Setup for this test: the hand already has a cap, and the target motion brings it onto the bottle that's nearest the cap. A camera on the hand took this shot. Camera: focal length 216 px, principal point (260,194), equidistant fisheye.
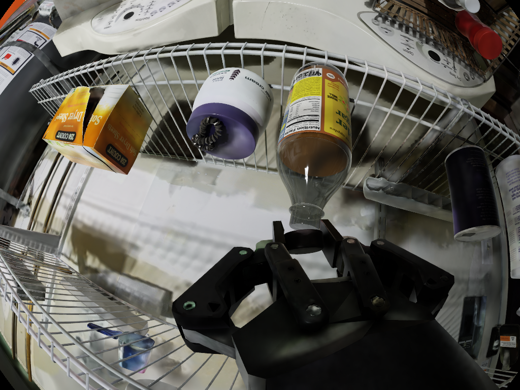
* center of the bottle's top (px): (303,228)
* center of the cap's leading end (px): (302,234)
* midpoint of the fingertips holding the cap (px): (300,231)
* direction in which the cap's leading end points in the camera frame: [-0.02, -0.91, 0.42]
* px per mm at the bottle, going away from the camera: 0.4
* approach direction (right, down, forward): [0.23, -0.89, 0.38]
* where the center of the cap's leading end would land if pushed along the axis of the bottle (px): (304,226)
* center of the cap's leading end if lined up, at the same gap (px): (302,236)

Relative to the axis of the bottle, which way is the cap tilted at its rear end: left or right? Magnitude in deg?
15° right

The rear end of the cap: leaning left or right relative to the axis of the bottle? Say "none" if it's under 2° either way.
right

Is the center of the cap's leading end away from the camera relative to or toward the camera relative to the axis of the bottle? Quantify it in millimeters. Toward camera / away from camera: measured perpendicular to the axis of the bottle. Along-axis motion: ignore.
Unclear from this view: somewhere between 12.0 mm toward and 0.0 mm. A closer look or another angle would help.
